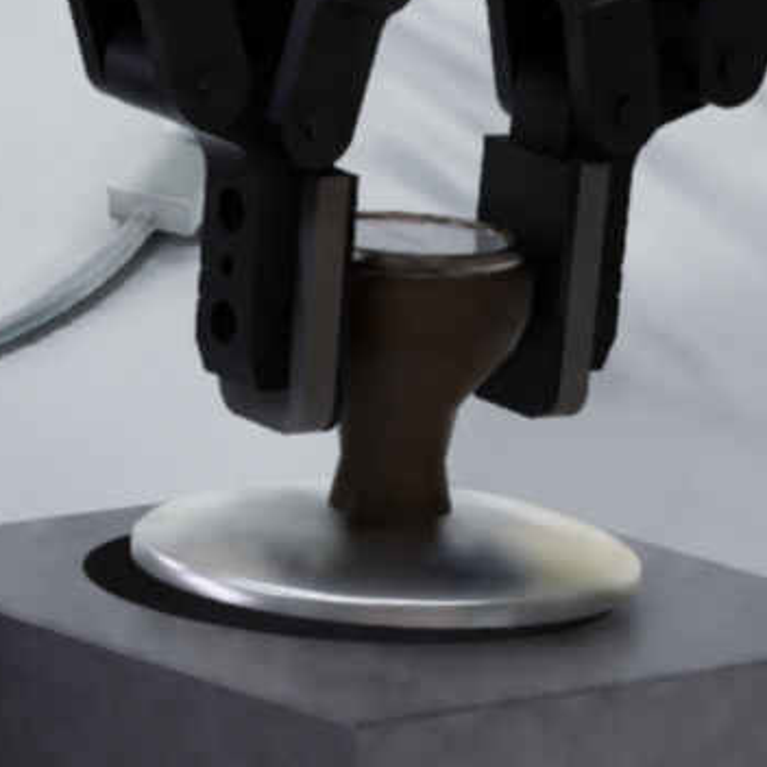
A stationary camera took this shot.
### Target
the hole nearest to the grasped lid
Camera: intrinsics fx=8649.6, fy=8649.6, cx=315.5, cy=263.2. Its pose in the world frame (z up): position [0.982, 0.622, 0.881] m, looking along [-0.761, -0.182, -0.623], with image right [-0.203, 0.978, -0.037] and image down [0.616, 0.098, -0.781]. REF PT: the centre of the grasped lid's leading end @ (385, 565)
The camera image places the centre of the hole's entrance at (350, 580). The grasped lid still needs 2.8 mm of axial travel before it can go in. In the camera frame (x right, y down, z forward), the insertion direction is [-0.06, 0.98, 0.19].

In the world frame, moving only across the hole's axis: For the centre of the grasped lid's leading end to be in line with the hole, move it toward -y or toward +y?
-y

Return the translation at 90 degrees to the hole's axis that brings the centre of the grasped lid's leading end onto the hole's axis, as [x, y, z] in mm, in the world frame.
[-0.3, -5.0, -0.2]

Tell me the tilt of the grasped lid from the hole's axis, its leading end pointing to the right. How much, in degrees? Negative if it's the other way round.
-0.1

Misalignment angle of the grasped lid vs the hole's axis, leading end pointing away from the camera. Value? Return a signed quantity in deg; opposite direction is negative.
0.5

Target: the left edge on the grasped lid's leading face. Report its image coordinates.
(131, 548)

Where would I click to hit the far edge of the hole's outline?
(354, 522)

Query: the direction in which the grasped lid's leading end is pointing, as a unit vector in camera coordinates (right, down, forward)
[-0.07, 0.98, 0.20]

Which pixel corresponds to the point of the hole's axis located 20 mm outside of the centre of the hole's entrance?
(359, 443)

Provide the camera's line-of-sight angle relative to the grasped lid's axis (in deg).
76.8°

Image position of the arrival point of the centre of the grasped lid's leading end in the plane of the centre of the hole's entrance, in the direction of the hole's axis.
(384, 584)
